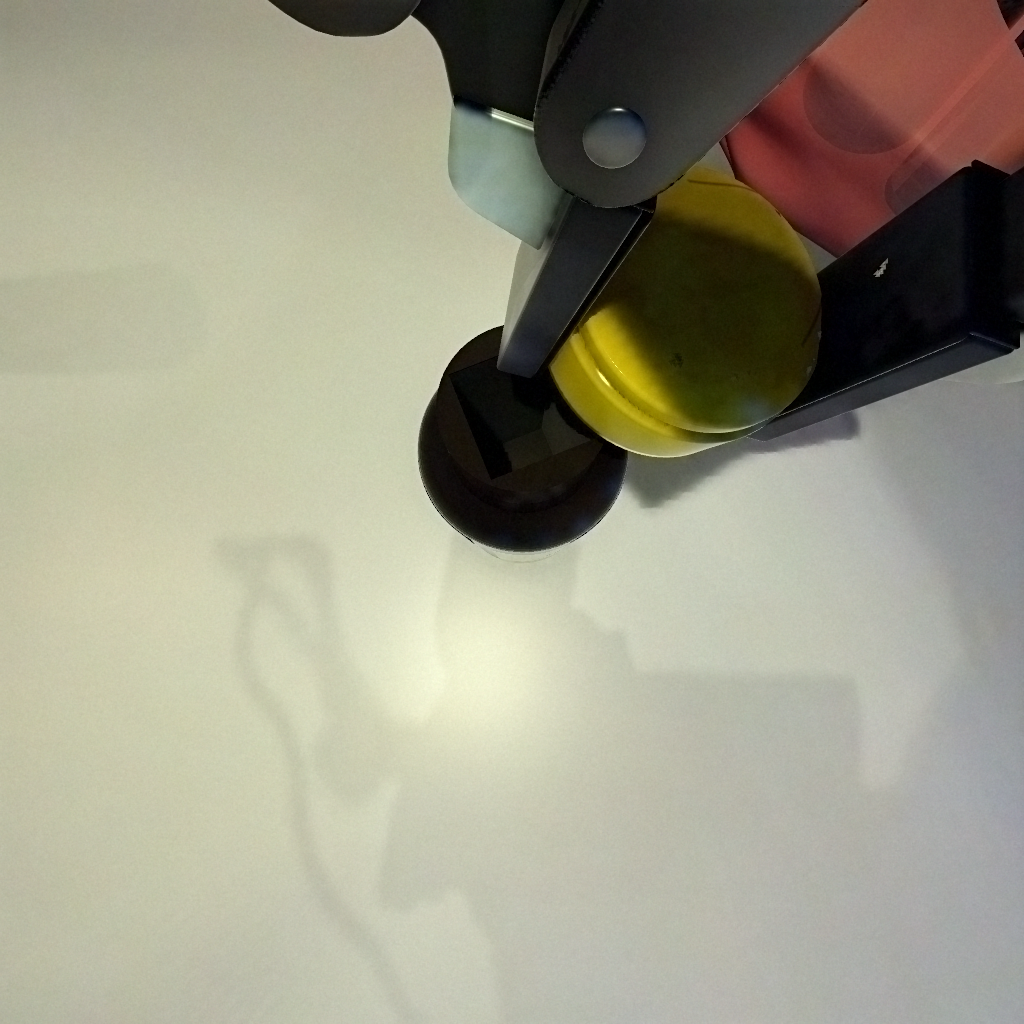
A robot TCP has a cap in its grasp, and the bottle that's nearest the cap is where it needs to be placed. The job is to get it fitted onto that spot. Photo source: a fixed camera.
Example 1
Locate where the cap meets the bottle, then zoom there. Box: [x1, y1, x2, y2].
[394, 40, 1024, 670]
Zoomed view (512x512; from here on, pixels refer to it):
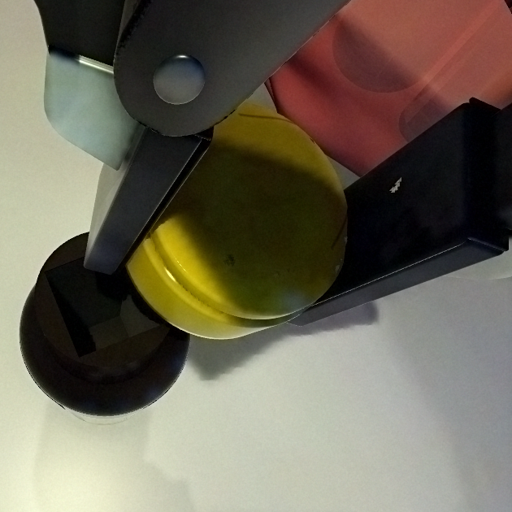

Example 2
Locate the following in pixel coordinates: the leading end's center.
(212, 244)

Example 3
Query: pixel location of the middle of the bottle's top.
(106, 296)

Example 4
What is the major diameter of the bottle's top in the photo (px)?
144 px

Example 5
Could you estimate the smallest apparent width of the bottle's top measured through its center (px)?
137 px

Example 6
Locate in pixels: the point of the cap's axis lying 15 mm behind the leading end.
(258, 202)

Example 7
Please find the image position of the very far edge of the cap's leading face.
(236, 166)

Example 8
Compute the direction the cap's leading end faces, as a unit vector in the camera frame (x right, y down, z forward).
[-0.23, 0.12, 0.97]

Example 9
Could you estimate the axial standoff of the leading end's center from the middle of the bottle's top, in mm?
6 mm

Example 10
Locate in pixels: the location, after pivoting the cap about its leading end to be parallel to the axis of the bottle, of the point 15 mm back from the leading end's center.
(238, 199)

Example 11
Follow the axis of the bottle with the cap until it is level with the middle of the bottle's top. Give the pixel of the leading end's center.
(204, 258)

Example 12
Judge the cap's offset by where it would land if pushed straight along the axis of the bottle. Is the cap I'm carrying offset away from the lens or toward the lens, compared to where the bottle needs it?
It's offset away from the lens.

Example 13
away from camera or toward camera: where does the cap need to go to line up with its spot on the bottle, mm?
toward camera, 16 mm
